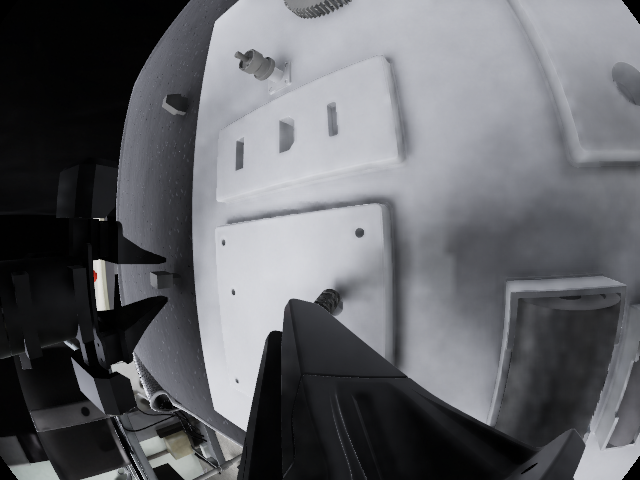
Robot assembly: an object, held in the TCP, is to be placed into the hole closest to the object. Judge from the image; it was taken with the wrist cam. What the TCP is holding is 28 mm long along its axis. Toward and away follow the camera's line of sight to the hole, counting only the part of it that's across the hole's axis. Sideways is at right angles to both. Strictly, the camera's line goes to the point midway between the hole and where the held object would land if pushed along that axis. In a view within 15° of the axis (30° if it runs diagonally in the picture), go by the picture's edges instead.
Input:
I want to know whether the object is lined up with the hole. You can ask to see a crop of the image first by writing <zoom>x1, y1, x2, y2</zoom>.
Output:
<zoom>280, 250, 380, 350</zoom>
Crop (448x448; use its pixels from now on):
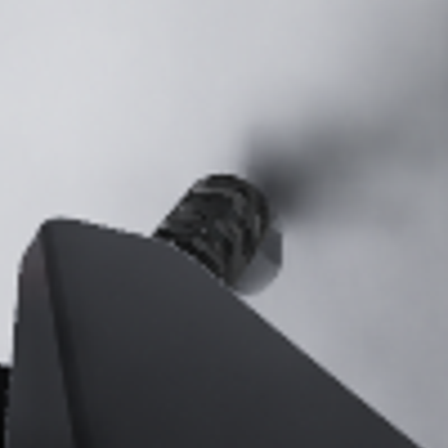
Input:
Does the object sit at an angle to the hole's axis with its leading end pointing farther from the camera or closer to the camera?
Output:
Farther
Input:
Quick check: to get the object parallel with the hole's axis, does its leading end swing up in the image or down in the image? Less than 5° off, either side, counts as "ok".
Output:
Down
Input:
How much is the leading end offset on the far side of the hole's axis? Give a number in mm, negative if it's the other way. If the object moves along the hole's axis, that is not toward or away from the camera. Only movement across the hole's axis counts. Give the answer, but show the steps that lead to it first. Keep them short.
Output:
Leading end at [227, 213], hole at [240, 247]
Gap along the axis ≈ 3.2 mm
Pushed straight in, it lands at [246, 206]
Its miss has a component of 19.9 px closer to the camera
Scale that way ≈ 8.92 px/mm
Offset = 19.9 / 8.92 = 2.2 mm
So: -2.2
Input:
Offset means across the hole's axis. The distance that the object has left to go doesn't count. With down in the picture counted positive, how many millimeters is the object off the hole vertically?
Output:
-3.3 mm
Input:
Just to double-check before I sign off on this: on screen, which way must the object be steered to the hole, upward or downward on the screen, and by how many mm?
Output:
Downward, 3.3 mm
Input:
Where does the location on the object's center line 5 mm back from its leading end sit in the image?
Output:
[209, 238]
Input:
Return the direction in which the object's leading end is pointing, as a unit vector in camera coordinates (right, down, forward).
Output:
[0.34, -0.24, 0.91]
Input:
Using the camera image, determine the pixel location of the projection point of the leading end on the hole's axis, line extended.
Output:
[220, 254]
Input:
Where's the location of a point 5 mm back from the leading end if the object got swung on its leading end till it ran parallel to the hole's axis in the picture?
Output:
[195, 224]
